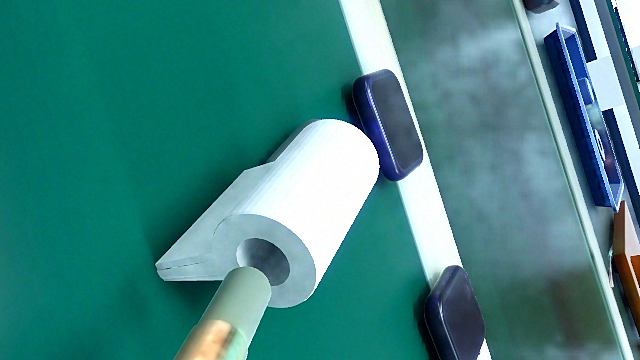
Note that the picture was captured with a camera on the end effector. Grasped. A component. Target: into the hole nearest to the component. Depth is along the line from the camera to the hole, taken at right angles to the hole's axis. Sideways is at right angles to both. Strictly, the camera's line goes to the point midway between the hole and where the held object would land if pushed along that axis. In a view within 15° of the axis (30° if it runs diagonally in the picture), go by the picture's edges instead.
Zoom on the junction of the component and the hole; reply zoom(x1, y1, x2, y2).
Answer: zoom(180, 160, 380, 360)
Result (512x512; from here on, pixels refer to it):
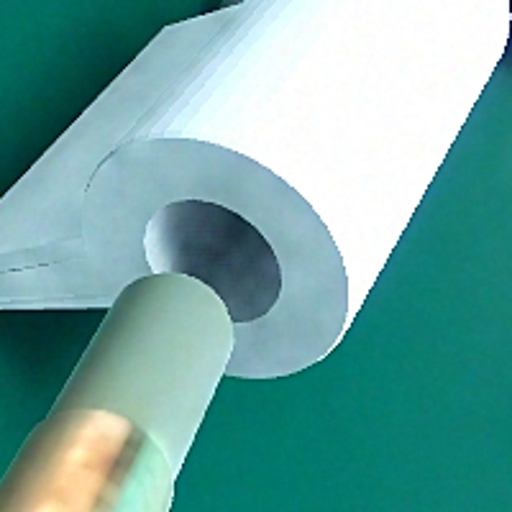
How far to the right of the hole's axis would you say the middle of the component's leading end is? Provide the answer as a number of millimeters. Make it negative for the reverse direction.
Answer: 0
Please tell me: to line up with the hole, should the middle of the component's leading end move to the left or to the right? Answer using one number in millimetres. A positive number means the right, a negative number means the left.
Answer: 0
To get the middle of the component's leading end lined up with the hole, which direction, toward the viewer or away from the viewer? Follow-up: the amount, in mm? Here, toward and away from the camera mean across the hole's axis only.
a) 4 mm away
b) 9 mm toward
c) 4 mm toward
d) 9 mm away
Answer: a
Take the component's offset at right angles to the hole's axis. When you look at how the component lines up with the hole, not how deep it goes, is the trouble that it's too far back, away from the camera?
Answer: No
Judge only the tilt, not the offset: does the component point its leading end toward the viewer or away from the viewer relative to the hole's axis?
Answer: Away
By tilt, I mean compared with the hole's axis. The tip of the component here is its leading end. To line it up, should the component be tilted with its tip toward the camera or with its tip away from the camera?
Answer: Tilt it 9° with its tip toward the camera.
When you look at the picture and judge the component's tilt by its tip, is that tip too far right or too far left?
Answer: The tip is too far left.
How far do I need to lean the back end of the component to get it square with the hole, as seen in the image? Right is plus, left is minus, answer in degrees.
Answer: -5°
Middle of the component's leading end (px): (177, 318)
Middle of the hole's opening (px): (212, 262)
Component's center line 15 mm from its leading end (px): (113, 443)
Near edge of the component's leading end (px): (206, 275)
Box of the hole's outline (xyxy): [144, 199, 281, 323]
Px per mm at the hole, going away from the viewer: 8.5
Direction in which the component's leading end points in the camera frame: [0.19, -0.42, 0.89]
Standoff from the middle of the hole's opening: 10 mm
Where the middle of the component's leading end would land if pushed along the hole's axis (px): (233, 240)
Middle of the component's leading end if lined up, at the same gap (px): (156, 340)
